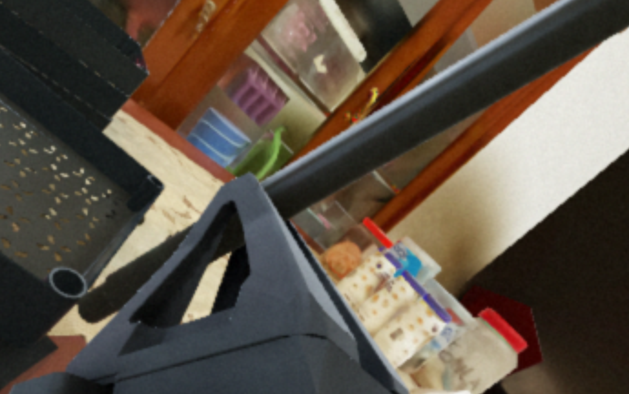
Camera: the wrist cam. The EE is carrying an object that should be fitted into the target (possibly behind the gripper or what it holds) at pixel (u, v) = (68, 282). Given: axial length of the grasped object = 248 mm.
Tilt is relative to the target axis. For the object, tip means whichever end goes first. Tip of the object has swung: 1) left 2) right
1
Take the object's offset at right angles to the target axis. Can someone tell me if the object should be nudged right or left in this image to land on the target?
It should be nudged left.
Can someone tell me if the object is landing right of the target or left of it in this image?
It's landing right of it.
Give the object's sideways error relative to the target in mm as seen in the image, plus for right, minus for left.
+14.6 mm
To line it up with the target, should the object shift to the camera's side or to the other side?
the other side
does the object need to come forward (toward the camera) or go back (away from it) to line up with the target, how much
back, 9.2 mm
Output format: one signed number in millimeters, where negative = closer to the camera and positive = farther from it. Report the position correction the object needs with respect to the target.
9.2
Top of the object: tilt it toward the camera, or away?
Away
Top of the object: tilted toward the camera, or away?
Toward
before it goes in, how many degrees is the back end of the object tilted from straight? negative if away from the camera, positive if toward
+7°
